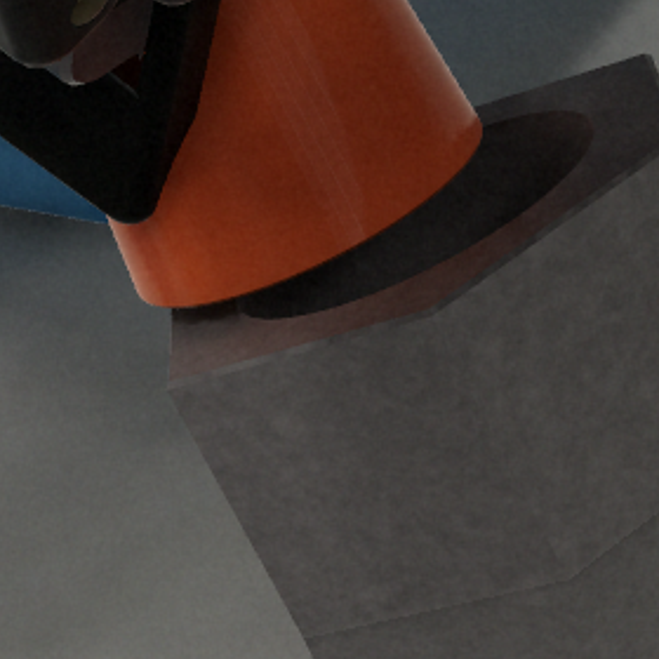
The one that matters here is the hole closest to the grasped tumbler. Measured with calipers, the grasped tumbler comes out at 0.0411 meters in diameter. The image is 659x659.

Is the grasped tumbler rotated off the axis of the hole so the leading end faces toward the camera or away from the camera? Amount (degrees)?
1 degree away
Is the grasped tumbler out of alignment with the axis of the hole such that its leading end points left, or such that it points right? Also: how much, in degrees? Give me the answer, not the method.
1 degree left
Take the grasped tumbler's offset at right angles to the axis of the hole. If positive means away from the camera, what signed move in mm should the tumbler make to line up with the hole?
-12.1 mm
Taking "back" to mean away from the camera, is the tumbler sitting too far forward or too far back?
too far back
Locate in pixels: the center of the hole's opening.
[413, 212]
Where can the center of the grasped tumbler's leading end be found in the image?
[310, 209]
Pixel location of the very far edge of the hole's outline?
[387, 167]
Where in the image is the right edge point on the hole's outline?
[591, 119]
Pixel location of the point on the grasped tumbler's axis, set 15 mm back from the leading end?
[249, 88]
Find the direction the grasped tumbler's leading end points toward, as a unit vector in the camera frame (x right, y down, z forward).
[0.43, 0.84, 0.32]
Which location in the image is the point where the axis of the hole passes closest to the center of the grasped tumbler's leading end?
[404, 194]
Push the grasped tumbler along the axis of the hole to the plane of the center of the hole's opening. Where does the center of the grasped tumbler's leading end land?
[319, 227]
